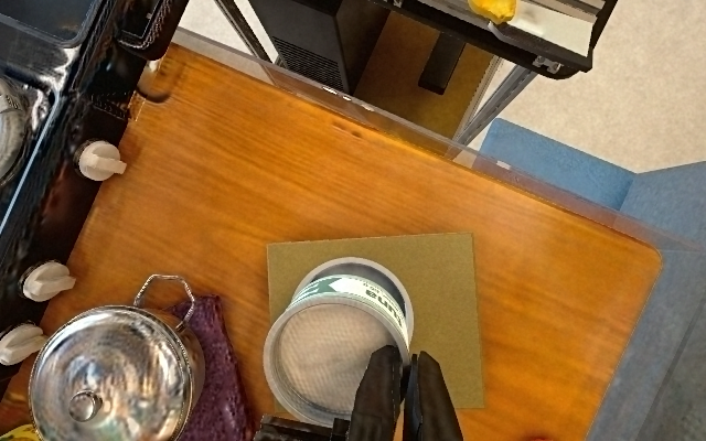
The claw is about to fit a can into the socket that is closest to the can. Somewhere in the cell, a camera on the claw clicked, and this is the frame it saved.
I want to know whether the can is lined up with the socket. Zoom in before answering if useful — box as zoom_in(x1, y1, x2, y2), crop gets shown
zoom_in(220, 221, 440, 441)
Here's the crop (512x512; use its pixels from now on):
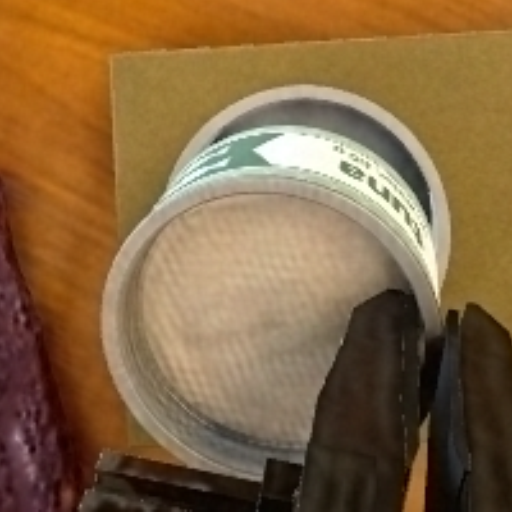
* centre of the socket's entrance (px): (303, 232)
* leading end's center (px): (292, 259)
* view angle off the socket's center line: 14.4°
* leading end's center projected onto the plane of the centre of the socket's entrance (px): (302, 231)
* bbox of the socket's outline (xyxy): [172, 98, 437, 368]
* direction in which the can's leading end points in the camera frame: [0.13, -0.18, 0.97]
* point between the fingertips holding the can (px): (424, 340)
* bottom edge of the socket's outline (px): (303, 368)
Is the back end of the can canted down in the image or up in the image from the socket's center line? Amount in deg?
down, 12.7°
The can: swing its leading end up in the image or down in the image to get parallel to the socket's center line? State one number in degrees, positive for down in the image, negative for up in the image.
12.7
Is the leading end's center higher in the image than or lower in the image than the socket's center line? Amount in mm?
higher, 0.1 mm
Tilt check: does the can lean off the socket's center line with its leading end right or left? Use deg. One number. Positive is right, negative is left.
3.0
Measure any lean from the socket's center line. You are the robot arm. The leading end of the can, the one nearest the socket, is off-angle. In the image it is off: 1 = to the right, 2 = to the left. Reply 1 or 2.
1
